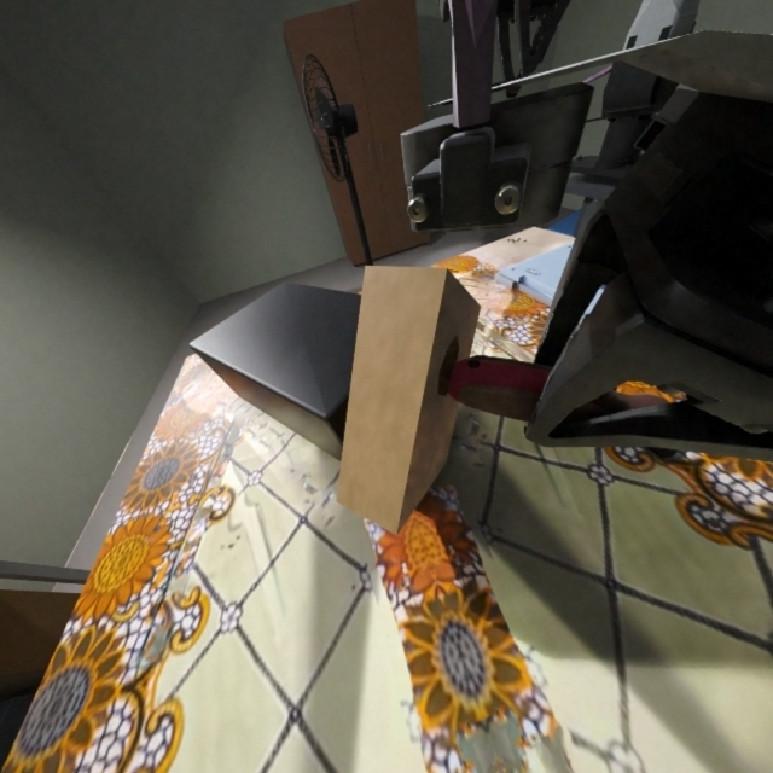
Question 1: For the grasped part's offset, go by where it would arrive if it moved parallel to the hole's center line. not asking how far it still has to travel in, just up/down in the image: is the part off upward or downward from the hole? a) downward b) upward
a
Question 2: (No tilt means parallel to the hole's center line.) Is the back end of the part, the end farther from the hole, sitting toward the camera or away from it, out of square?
Away from it
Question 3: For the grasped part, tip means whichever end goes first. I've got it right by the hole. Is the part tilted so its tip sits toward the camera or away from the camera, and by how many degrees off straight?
Tip toward the camera, 6°
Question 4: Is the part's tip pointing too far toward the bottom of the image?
Yes
